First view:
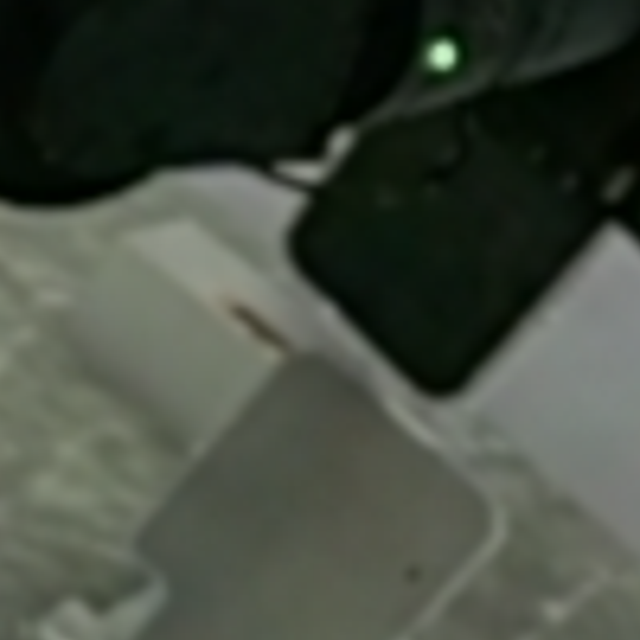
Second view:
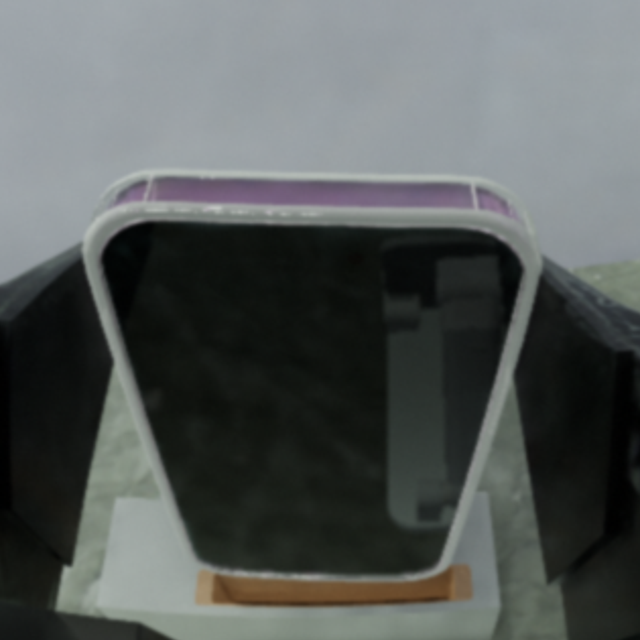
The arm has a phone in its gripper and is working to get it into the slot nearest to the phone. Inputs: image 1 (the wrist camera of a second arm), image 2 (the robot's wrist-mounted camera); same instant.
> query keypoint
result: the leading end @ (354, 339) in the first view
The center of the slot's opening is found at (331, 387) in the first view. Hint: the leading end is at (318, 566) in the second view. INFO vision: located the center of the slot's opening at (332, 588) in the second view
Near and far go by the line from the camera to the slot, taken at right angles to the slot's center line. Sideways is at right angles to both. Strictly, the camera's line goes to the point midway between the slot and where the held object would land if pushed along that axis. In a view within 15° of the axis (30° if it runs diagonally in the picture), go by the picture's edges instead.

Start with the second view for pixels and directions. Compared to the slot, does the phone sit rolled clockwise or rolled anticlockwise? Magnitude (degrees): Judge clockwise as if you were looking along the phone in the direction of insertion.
1 degree clockwise

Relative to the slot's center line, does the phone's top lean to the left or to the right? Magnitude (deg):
5 degrees right

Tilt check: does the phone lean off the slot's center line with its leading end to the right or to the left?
left

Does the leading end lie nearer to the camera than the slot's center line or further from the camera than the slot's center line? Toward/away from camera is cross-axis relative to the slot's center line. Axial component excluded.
further

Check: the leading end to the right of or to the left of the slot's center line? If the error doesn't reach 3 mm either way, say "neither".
neither

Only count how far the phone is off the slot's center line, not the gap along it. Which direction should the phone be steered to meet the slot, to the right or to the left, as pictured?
It should be steered to the right.

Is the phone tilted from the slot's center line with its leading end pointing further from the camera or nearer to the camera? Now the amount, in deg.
1 degree further

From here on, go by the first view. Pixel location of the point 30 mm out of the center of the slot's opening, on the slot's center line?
(383, 309)

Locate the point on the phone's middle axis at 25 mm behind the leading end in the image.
(403, 277)

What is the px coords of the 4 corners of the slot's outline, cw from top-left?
(224, 308), (242, 303), (438, 470), (423, 478)

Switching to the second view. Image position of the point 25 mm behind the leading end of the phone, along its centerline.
(317, 534)

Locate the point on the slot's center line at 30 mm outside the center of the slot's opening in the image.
(323, 554)

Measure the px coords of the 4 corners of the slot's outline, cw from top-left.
(214, 572), (453, 566), (455, 598), (211, 603)

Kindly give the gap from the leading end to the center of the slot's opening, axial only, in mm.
15.9

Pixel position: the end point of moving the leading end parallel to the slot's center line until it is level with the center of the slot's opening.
(323, 583)

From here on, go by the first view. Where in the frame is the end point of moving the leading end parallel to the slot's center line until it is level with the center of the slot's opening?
(326, 380)

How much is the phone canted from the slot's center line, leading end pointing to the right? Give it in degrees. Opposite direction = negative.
-5

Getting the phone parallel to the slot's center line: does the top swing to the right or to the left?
left
